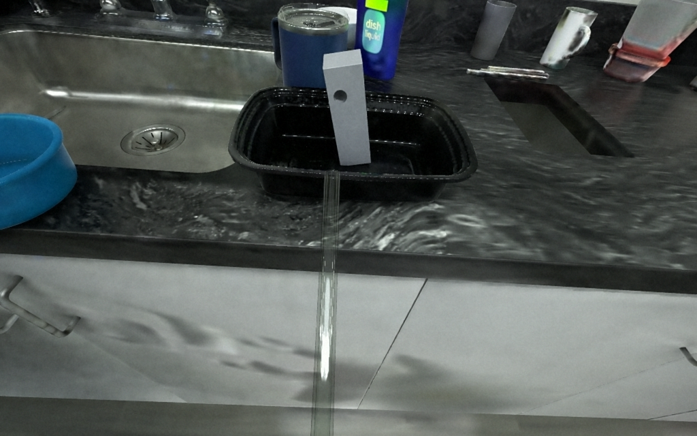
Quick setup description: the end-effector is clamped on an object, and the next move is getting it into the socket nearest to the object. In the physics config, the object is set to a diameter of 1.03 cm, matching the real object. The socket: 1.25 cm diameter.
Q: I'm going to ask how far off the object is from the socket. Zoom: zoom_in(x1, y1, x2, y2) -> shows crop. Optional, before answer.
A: zoom_in(220, 0, 440, 220)
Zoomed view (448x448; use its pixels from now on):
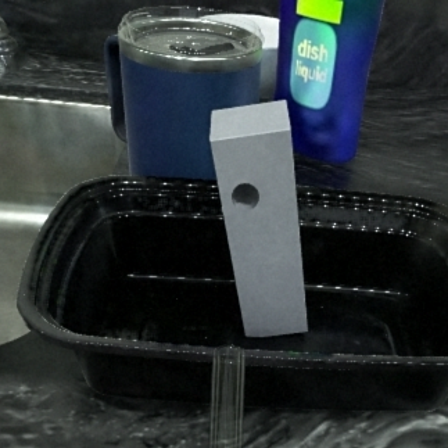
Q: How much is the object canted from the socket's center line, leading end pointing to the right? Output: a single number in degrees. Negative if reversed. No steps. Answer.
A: 2
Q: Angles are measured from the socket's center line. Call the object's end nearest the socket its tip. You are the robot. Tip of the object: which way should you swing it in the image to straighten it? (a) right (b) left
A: b
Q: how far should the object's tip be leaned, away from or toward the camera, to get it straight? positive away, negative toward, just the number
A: +20°
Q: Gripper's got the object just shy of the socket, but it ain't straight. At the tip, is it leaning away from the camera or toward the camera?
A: Toward
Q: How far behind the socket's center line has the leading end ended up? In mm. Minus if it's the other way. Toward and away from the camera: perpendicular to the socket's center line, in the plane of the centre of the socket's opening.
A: -2.5
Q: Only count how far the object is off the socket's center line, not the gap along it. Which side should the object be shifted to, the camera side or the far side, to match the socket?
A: The far side, 2.5 mm.
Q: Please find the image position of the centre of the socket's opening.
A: (245,197)
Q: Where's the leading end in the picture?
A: (229,352)
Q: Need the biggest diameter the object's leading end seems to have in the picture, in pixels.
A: 33
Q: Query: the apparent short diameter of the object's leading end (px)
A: 17
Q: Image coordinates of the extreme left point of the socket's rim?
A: (231,197)
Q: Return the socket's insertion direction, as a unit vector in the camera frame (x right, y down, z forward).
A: [-0.03, -0.74, 0.67]
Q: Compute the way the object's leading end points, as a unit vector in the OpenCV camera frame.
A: [0.01, -0.92, 0.39]
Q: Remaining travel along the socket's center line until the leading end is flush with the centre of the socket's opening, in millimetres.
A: 113.1 mm
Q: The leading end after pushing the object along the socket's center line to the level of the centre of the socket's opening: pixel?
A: (230,191)
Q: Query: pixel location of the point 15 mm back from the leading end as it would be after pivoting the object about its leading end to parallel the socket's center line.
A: (228,384)
